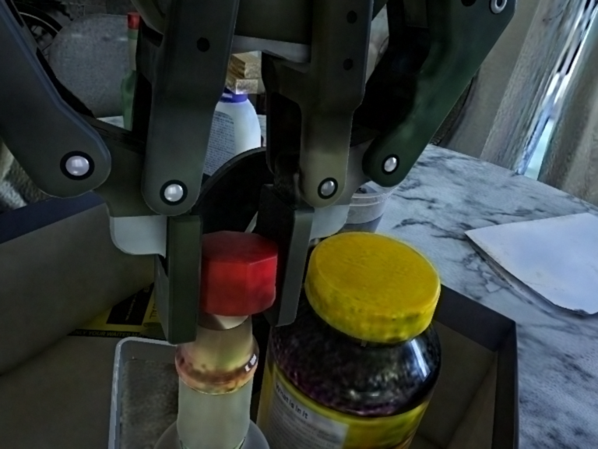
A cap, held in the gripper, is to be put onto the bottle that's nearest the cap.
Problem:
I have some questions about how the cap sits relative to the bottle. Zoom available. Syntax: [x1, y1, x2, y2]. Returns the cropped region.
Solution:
[140, 190, 320, 370]
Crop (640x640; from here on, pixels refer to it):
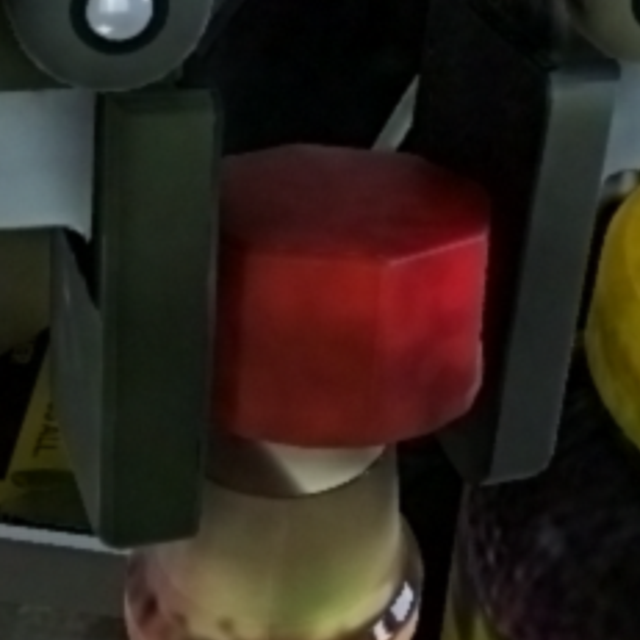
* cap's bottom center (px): [325, 370]

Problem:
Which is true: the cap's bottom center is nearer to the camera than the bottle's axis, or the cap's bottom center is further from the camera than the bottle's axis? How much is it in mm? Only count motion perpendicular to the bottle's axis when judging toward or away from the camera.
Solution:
4 mm nearer

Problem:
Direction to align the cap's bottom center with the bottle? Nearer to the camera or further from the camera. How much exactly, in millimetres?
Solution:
4 mm further
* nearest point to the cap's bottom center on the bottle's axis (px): [290, 332]
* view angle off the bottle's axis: 47°
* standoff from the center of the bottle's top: 9 mm
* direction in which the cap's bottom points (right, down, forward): [-0.09, 0.95, 0.29]
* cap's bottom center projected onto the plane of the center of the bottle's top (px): [320, 456]
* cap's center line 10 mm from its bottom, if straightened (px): [332, 269]

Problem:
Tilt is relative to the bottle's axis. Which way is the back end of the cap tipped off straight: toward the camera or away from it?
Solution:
The back end is tipped away from the camera.
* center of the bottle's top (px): [285, 417]
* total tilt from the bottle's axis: 15°
